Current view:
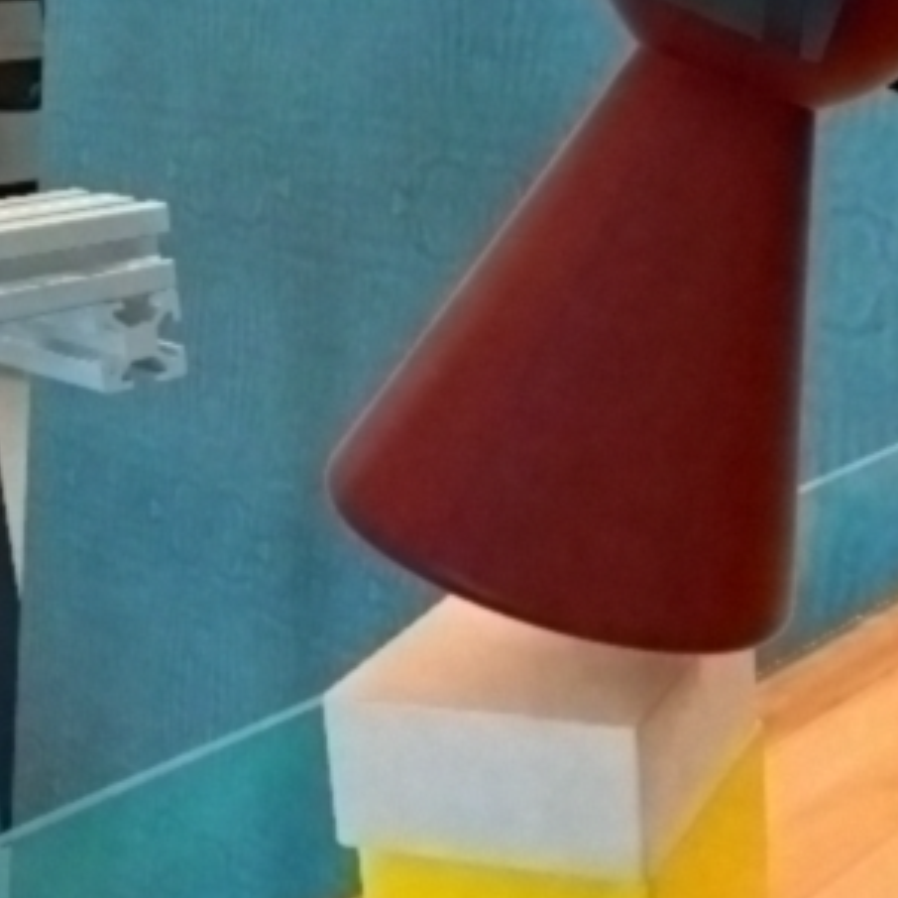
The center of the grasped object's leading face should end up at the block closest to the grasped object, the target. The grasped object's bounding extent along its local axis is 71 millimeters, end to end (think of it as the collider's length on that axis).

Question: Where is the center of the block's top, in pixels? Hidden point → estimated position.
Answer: (551, 638)
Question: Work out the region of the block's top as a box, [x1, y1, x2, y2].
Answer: [315, 565, 756, 729]
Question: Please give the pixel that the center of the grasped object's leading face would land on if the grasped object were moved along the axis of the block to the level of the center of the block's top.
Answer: (570, 679)
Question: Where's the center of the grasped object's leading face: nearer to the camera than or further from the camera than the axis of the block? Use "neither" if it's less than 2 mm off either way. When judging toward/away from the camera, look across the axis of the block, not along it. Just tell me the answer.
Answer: nearer
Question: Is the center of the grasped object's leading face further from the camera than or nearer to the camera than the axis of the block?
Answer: nearer
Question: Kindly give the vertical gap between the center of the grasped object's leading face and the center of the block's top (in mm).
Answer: 11.6
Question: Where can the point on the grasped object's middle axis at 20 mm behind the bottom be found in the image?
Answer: (642, 324)
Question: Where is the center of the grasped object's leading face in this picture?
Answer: (561, 549)
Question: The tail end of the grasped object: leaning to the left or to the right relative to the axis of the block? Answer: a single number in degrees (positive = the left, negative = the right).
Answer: -22
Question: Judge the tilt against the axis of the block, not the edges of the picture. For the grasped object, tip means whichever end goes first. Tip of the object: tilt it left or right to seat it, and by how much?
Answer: Right by 22°
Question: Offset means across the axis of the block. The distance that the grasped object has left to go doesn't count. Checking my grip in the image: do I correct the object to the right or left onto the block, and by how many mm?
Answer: Left, 1.4 mm
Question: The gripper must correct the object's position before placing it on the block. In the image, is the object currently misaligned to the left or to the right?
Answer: To the right
